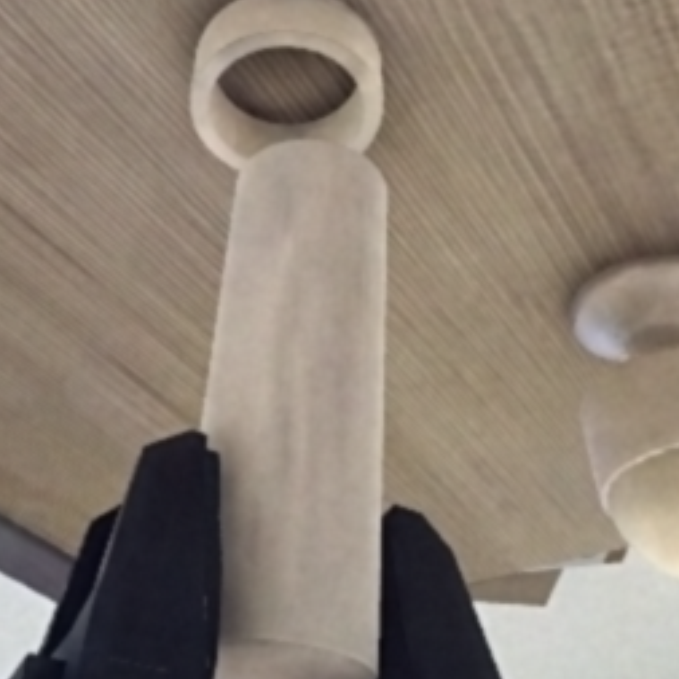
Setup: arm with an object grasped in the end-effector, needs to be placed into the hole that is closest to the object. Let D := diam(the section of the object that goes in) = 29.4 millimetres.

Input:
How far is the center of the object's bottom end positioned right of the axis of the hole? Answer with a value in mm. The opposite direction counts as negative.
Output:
5.7

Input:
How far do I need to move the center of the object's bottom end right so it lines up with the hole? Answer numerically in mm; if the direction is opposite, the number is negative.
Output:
-5.7

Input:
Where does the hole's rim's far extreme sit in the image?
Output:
(285, 169)

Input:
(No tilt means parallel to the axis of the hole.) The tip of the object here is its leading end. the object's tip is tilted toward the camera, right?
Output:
yes

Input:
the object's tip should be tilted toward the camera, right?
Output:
no

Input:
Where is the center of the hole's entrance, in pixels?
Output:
(285, 111)

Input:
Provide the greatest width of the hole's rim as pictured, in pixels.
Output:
154 px

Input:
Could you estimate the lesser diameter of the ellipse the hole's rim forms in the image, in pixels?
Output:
120 px

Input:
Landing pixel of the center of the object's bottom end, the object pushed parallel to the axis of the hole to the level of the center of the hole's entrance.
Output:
(312, 113)

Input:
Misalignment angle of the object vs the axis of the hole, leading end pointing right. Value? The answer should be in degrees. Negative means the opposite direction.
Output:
3

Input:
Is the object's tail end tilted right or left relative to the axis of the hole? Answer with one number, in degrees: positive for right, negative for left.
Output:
-3

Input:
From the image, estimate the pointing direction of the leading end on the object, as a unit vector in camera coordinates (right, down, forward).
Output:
[0.09, -0.78, 0.61]

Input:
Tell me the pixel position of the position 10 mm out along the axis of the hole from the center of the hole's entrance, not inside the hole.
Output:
(284, 142)

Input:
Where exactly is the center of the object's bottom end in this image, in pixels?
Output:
(311, 188)

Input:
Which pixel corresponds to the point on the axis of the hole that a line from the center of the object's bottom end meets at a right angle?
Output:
(282, 187)

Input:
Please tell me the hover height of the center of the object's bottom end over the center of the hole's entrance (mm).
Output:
23.2 mm

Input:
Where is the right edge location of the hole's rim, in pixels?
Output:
(363, 113)
